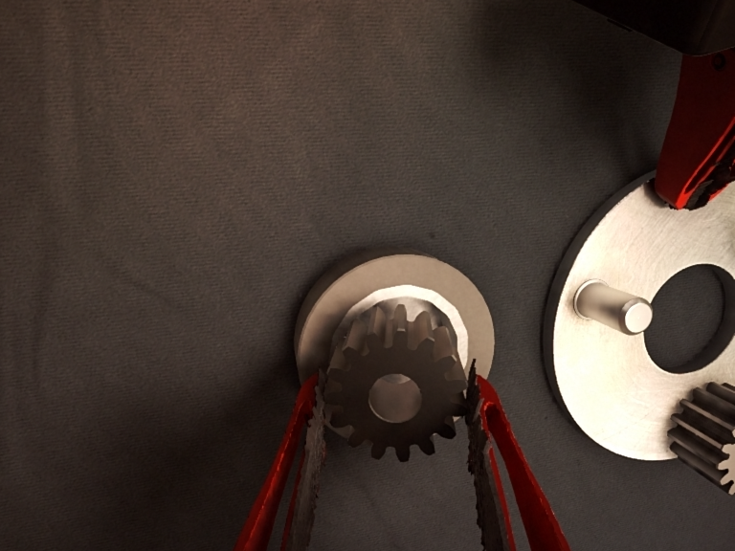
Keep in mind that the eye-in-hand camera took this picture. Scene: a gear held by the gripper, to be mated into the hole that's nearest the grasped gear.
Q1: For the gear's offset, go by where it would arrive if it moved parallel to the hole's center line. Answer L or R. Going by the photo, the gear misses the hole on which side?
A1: L
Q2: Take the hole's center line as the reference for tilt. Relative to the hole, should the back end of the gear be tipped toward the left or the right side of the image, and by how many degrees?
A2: Toward the right side, 16 degrees
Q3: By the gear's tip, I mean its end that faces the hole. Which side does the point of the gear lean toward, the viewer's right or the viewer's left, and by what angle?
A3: The viewer's right, 16°
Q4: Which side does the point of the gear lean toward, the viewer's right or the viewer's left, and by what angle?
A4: The viewer's right, 16°
